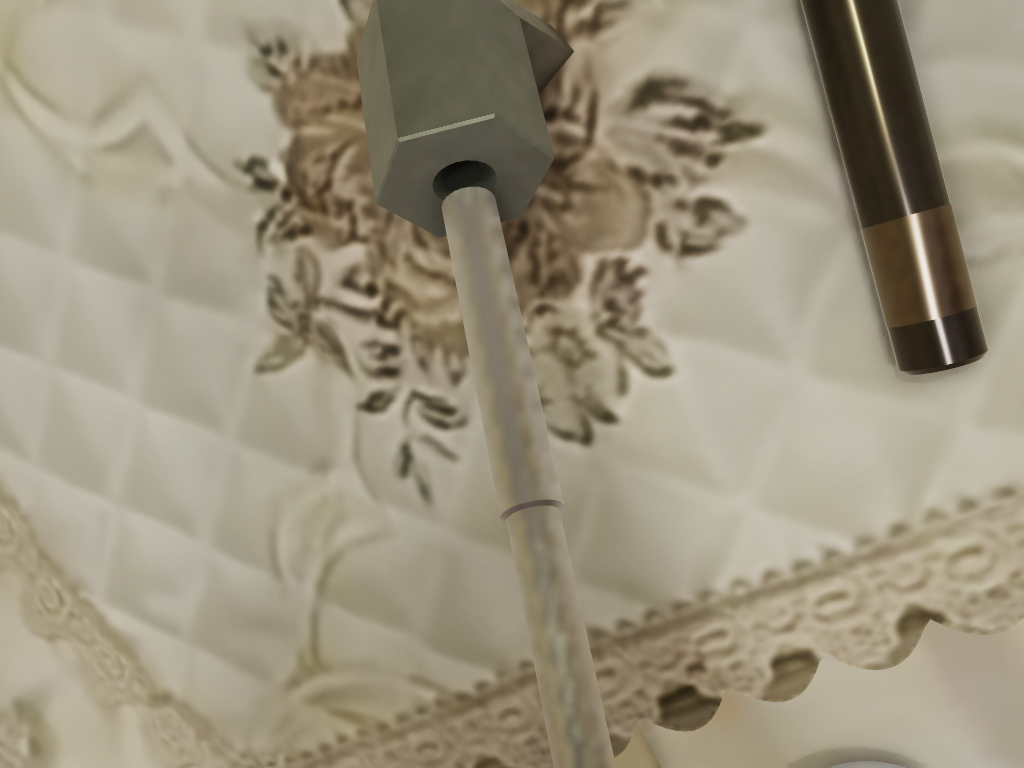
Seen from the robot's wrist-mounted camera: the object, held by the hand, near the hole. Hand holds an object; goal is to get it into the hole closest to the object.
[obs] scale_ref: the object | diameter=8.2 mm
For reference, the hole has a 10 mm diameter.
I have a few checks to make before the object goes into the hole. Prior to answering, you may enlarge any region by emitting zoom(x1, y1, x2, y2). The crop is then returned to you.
zoom(350, 100, 630, 380)
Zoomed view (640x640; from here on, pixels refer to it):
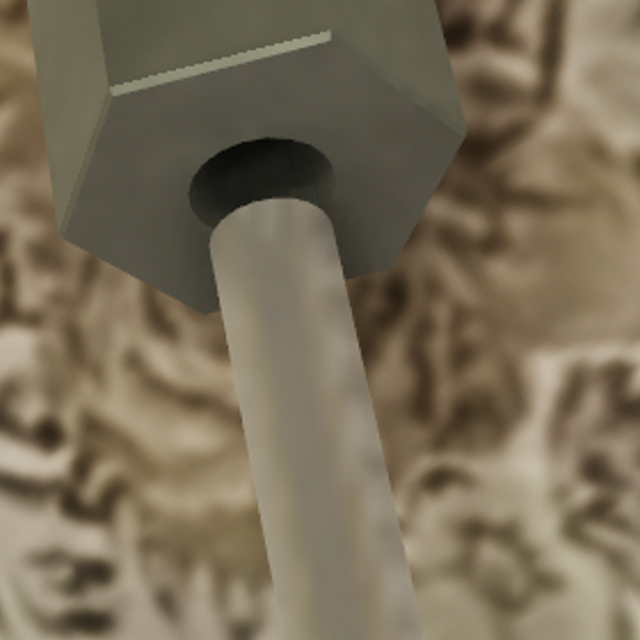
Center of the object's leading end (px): (271, 239)
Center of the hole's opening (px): (262, 188)
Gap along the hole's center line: 5.8 mm
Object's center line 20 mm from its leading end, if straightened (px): (320, 495)
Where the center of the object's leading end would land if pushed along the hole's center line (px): (258, 171)

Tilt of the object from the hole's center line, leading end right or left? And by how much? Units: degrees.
Left, 1°

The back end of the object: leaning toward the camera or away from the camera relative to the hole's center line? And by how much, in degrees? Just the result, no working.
0°

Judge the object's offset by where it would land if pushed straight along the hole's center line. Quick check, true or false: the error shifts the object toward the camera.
True
